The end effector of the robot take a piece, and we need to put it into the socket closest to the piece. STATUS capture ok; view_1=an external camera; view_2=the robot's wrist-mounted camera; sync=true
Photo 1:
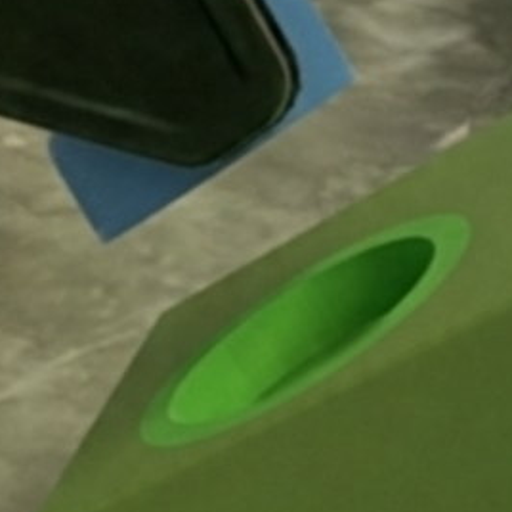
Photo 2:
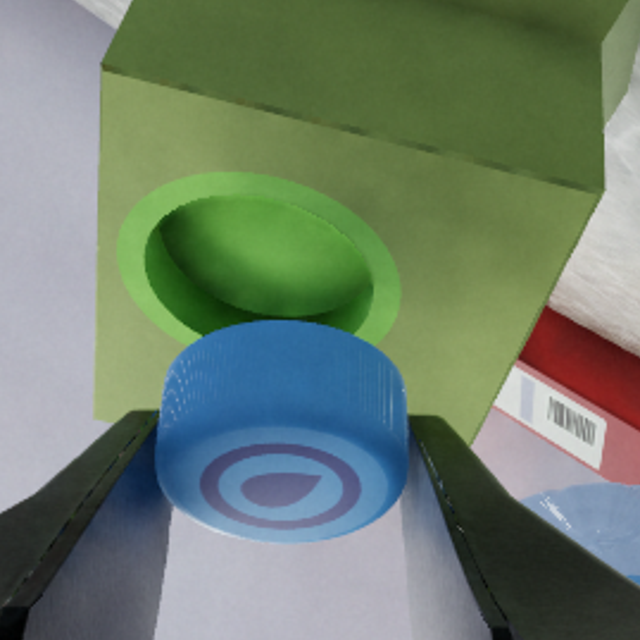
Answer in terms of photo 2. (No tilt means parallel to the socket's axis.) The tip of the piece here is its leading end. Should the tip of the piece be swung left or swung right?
It should be swung right.
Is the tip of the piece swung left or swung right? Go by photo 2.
It's swung left.
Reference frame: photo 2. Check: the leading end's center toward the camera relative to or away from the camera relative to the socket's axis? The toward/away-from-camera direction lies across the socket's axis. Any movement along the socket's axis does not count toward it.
Away
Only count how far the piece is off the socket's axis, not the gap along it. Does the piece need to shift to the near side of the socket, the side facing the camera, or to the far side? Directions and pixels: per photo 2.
near
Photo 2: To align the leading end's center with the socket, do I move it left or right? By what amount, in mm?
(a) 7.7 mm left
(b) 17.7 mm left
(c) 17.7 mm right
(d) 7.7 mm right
a
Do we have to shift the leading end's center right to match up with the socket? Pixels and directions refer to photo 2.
No
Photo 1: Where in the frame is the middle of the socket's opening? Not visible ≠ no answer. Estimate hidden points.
(297, 328)
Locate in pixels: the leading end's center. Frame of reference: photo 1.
(226, 163)
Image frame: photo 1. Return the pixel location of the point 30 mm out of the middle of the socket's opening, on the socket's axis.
(147, 103)
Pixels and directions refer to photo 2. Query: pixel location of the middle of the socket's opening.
(258, 281)
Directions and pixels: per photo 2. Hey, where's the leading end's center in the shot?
(285, 399)
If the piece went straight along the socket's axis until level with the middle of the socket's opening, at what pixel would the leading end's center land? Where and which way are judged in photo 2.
(308, 298)
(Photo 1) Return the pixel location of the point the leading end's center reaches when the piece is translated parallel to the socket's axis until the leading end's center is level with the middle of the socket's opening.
(315, 298)
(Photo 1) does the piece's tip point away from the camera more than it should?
no
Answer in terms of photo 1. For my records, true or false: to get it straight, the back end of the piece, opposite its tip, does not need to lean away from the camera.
True
